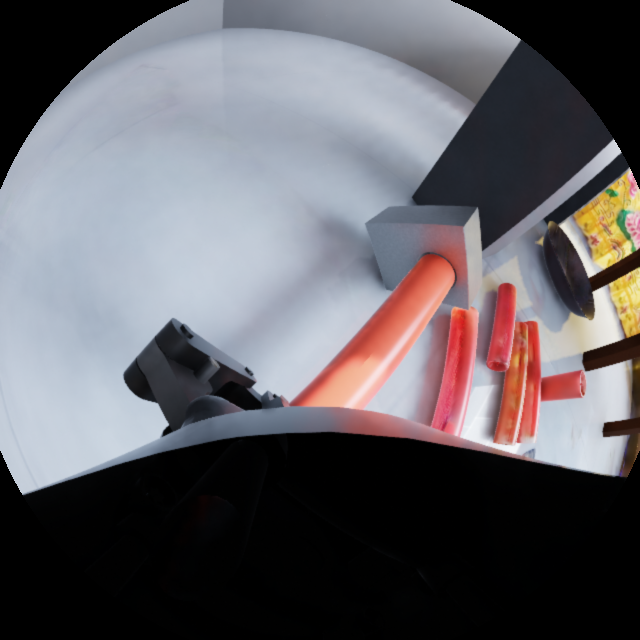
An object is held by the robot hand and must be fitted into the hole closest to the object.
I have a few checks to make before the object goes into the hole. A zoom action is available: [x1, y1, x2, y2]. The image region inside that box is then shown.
[310, 200, 480, 370]
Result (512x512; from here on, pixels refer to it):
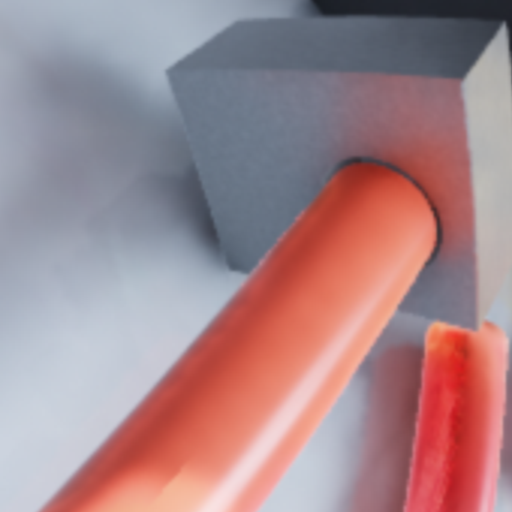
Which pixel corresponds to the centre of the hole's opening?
(379, 218)
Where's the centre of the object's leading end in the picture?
(381, 215)
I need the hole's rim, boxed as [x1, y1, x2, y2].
[319, 157, 441, 274]
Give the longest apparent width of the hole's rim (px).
138 px
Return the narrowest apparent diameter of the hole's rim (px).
99 px
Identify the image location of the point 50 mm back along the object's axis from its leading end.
(304, 315)
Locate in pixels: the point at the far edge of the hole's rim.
(350, 255)
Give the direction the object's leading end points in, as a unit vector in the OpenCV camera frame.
[0.68, -0.65, 0.33]
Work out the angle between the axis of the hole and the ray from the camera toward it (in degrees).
42°
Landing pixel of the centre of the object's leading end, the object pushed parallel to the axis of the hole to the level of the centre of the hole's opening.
(382, 214)
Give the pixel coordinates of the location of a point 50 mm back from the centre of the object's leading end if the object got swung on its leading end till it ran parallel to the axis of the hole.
(305, 313)
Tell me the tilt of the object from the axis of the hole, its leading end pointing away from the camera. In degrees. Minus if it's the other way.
-1
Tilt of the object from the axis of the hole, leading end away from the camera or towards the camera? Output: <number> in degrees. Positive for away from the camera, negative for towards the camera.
-1
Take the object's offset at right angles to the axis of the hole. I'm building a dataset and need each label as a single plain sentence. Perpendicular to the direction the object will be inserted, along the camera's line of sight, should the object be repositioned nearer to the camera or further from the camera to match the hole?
It should be repositioned further from the camera.
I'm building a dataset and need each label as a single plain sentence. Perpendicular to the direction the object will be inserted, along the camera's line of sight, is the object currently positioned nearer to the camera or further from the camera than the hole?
It is positioned nearer to the camera.
